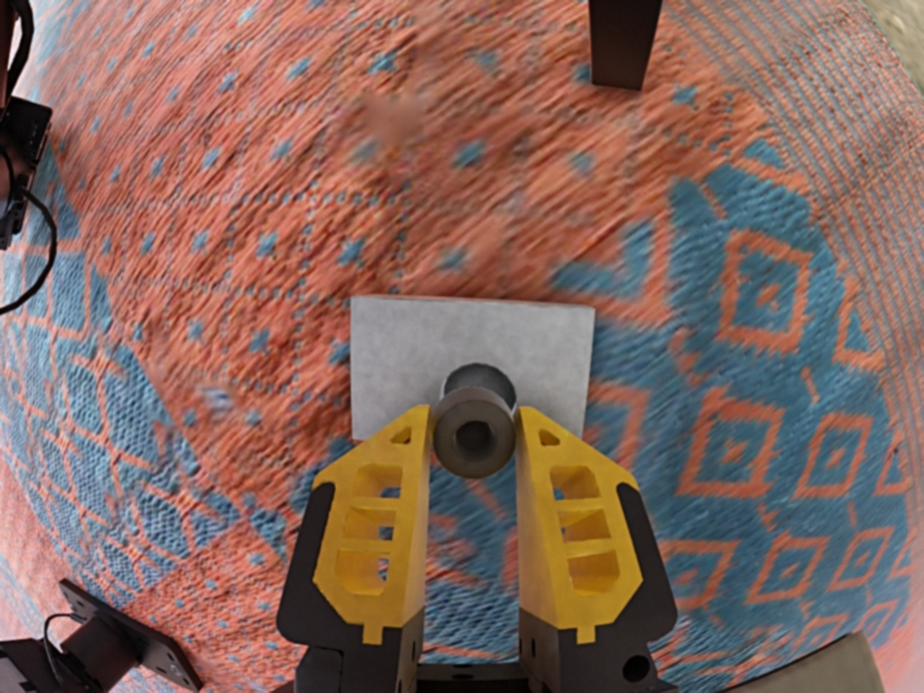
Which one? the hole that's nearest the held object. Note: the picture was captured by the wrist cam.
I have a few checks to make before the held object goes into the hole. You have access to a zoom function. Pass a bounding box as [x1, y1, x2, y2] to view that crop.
[380, 330, 560, 510]
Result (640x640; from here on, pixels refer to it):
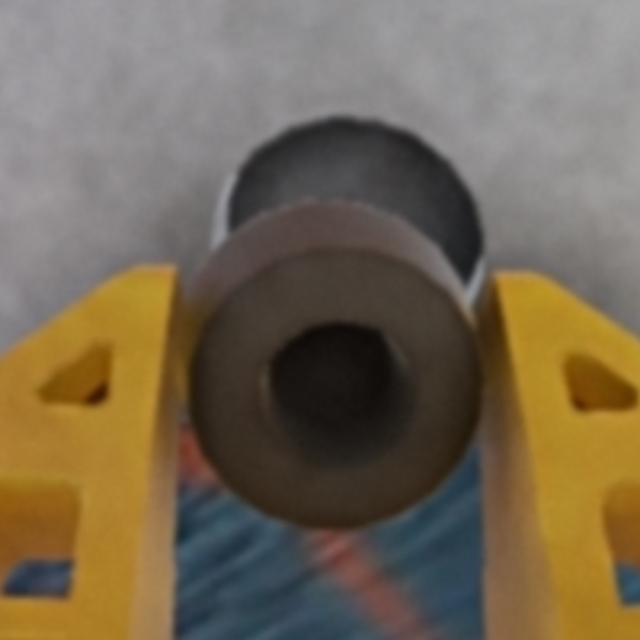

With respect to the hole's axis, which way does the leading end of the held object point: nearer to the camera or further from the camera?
Further

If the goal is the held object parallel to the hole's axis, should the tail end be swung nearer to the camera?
No

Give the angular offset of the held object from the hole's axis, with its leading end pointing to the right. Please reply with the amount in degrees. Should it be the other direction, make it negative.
-10

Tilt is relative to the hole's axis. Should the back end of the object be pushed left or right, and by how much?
Left, 10°

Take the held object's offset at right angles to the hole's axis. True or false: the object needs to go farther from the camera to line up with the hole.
False

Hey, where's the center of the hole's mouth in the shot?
(346, 251)

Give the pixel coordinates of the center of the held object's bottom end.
(323, 344)

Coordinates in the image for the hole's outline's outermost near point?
(387, 122)

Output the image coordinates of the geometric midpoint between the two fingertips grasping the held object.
(327, 293)

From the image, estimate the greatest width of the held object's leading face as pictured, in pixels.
298 px

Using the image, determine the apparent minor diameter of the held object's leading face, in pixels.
282 px

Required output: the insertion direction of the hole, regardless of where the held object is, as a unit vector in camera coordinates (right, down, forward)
[0.13, -0.16, 0.98]

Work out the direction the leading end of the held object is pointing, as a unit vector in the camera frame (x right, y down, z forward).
[-0.06, -0.11, 0.99]

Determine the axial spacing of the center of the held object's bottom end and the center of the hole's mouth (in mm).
17.9 mm

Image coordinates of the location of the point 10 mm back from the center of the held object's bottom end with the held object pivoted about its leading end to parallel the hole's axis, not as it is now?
(309, 388)

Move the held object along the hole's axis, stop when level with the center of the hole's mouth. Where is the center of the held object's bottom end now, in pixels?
(343, 280)
